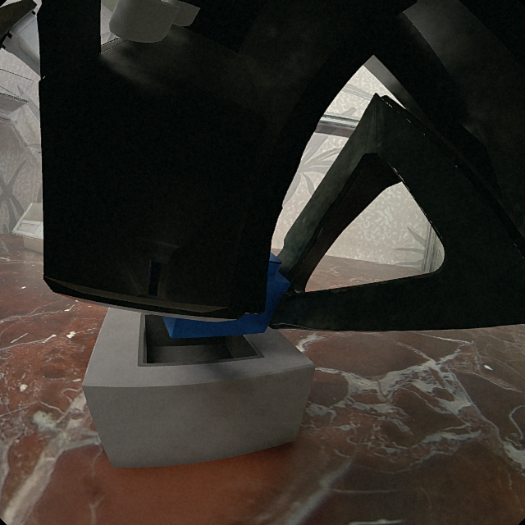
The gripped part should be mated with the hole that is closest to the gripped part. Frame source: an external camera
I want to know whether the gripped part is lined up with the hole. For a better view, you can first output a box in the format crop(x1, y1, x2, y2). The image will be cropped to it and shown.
crop(70, 230, 300, 460)
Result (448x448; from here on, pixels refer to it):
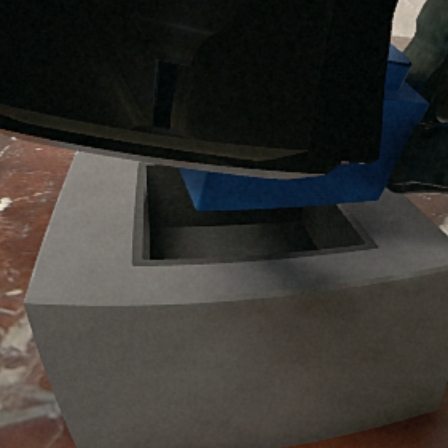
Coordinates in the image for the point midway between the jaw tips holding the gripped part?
(287, 139)
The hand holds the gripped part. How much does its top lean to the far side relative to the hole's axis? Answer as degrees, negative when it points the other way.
-12.0
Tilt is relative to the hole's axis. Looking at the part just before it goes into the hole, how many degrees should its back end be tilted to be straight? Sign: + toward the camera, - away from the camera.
-12.0°
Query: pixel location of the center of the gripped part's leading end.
(257, 142)
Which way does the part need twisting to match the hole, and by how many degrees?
Clockwise, 14.6°
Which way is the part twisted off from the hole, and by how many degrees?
Counterclockwise, 14.6°
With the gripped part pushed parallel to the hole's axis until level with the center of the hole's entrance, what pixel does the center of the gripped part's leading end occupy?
(254, 199)
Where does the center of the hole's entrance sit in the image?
(240, 202)
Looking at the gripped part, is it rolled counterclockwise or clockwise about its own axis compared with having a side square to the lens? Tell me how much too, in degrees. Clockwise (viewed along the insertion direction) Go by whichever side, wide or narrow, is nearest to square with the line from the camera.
Counterclockwise, 34.0 deg
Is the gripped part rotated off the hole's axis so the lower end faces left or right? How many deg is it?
Left, 15.1 deg
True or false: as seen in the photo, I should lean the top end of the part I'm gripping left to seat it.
True
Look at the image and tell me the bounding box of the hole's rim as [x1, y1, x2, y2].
[142, 162, 366, 260]
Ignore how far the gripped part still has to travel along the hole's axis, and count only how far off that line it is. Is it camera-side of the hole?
No.
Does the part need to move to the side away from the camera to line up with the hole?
No
